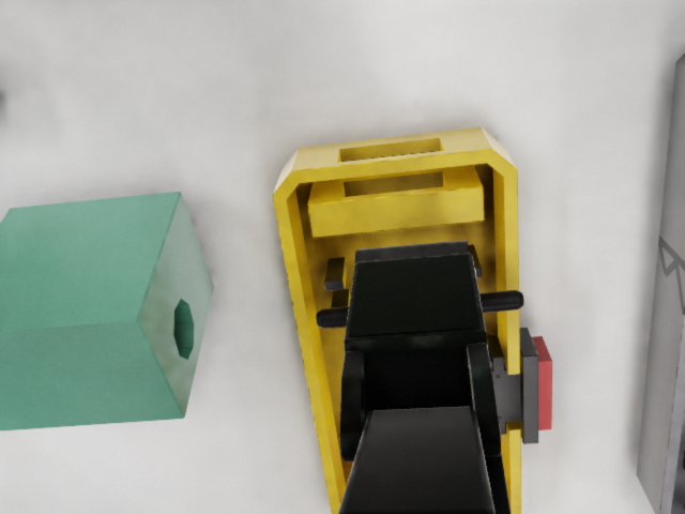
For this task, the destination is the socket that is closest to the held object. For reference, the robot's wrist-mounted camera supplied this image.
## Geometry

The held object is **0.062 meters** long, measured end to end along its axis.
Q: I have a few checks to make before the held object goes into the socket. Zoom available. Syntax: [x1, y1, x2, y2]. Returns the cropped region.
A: [100, 200, 370, 470]
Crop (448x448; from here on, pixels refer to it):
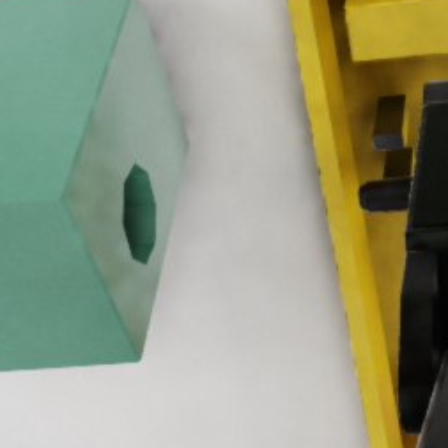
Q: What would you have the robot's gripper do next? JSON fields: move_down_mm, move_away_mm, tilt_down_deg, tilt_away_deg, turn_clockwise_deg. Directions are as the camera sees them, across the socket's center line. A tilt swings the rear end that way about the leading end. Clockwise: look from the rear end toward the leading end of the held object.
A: {"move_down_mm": -0.3, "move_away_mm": -2.4, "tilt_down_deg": 1, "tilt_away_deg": 0, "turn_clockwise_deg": 0}
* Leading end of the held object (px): (359, 197)
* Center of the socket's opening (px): (140, 214)
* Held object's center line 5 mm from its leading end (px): (386, 195)
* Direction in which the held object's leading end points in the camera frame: [-0.99, 0.11, 0.09]
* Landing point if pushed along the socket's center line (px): (144, 215)
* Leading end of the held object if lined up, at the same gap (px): (357, 196)
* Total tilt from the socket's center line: 1 deg
